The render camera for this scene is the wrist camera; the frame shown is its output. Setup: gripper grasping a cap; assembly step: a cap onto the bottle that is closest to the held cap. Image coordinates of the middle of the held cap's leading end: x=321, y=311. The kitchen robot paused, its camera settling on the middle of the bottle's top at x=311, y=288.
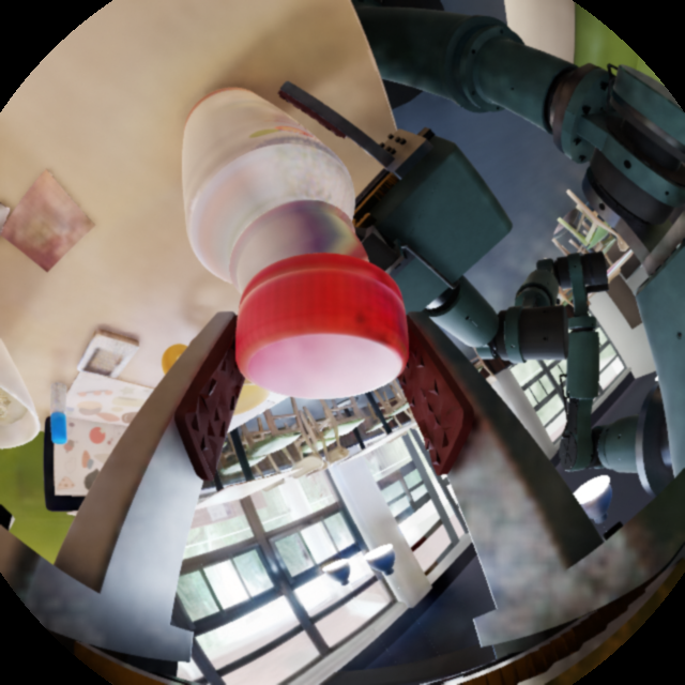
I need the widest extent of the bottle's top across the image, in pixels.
133
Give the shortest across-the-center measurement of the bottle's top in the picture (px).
81
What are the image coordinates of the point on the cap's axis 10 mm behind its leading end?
x=322, y=346
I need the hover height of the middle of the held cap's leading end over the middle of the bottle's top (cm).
0.84
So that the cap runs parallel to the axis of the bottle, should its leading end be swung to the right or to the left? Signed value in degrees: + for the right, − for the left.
-21
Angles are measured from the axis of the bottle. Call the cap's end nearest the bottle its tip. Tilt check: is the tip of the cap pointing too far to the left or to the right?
right
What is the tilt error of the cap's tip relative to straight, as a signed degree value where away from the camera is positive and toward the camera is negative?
+7°
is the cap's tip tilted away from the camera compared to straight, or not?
yes
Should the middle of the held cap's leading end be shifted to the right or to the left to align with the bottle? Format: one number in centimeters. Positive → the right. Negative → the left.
+0.04
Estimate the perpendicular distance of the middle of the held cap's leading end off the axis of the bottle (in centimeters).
0.05
